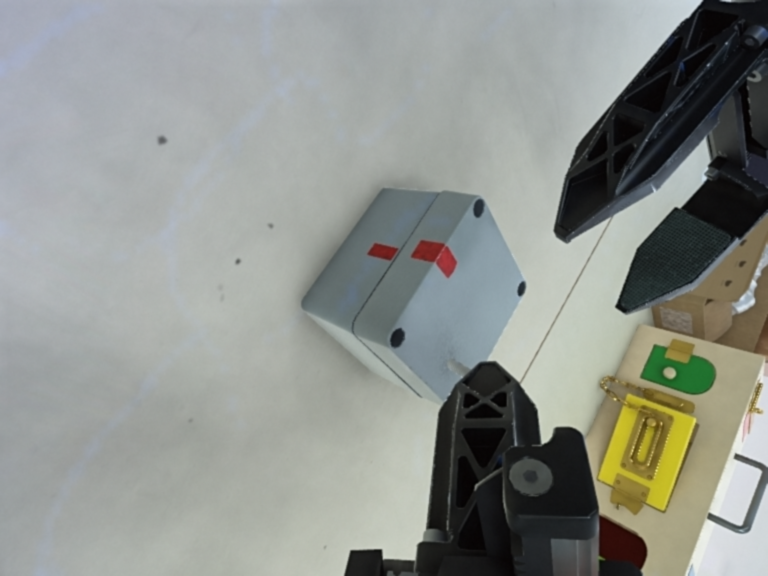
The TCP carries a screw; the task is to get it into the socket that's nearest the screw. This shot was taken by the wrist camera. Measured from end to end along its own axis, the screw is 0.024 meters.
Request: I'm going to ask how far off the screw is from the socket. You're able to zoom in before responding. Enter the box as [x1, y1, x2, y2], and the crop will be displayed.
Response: [370, 270, 510, 410]
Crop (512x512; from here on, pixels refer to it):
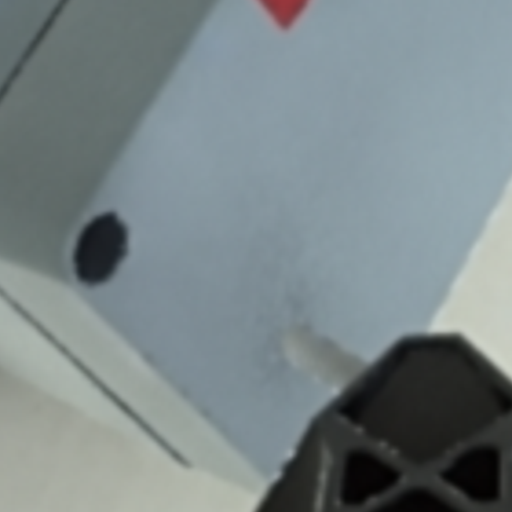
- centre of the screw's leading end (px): [294, 340]
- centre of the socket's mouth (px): [102, 249]
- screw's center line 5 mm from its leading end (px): [326, 361]
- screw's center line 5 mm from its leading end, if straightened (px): [333, 356]
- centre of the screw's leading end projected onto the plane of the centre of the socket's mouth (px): [149, 279]
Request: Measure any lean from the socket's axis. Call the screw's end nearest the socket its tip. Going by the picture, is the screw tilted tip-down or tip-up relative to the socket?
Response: tip-up
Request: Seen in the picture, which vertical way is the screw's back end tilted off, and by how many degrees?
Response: Down, 8°
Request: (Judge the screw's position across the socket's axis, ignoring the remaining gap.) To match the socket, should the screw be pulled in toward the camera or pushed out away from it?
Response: Pulled in
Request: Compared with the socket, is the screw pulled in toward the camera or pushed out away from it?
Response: Pushed out
